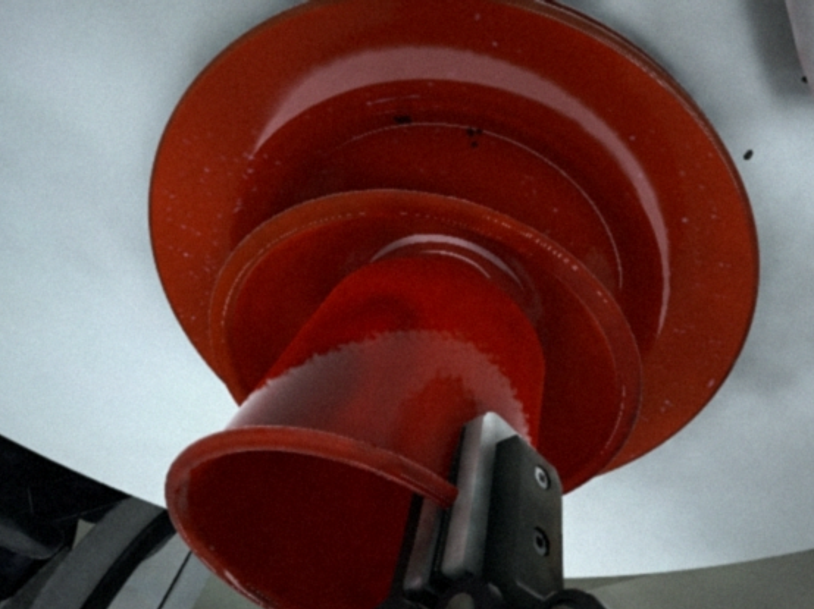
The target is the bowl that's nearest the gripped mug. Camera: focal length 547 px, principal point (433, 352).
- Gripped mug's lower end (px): (429, 355)
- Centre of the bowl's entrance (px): (411, 393)
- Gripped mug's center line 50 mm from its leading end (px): (383, 467)
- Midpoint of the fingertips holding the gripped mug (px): (490, 442)
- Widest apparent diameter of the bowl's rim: 400 px
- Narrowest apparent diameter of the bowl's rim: 275 px
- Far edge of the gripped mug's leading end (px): (408, 425)
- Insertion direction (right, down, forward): [0.19, -0.66, 0.73]
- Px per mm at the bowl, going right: 2.6
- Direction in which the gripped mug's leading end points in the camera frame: [0.25, -0.62, 0.74]
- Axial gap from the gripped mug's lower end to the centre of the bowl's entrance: 5.1 mm
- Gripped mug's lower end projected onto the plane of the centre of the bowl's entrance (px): (432, 346)
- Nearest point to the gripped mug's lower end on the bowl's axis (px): (408, 402)

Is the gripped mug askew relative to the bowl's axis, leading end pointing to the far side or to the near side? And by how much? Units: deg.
Far side, 1°

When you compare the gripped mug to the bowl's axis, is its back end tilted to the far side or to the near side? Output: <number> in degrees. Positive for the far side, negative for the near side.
-1

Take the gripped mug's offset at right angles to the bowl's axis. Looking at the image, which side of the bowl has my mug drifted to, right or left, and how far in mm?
Right, 2.3 mm

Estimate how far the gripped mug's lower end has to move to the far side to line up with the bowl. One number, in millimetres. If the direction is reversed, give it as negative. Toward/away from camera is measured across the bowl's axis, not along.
27.0
